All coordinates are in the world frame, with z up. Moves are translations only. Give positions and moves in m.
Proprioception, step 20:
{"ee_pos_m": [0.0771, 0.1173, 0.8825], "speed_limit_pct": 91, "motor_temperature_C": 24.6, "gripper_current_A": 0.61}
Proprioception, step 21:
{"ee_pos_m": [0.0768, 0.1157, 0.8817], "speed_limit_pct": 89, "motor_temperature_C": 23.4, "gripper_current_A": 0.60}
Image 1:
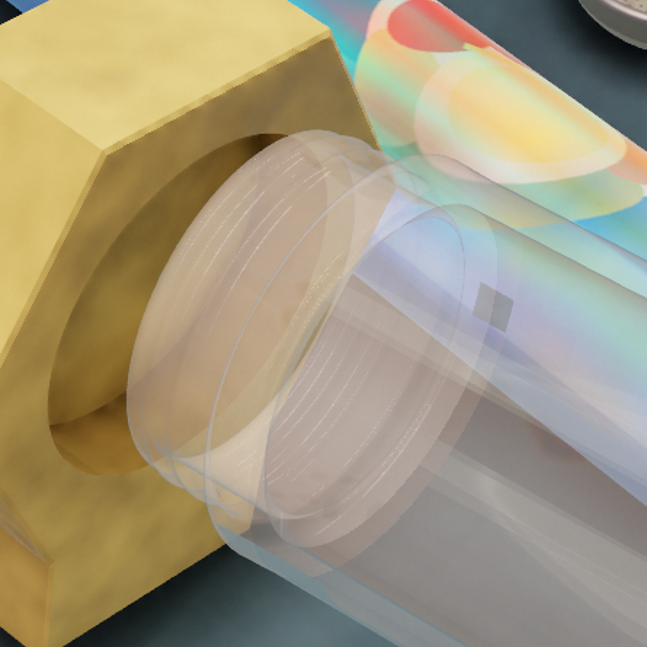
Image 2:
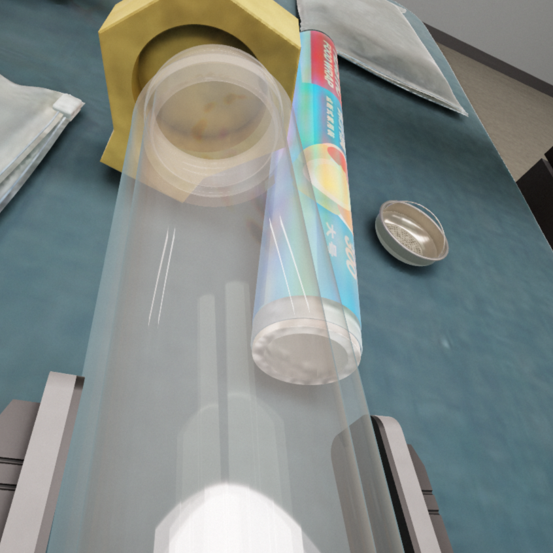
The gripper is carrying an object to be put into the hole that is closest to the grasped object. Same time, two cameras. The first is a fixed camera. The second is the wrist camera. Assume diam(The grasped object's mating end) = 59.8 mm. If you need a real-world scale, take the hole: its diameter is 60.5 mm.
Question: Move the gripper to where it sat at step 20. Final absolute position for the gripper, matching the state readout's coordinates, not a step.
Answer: [0.0771, 0.1173, 0.8825]
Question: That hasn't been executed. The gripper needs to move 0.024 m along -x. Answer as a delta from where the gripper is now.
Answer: [-0.0240, 0.0000, 0.0000]
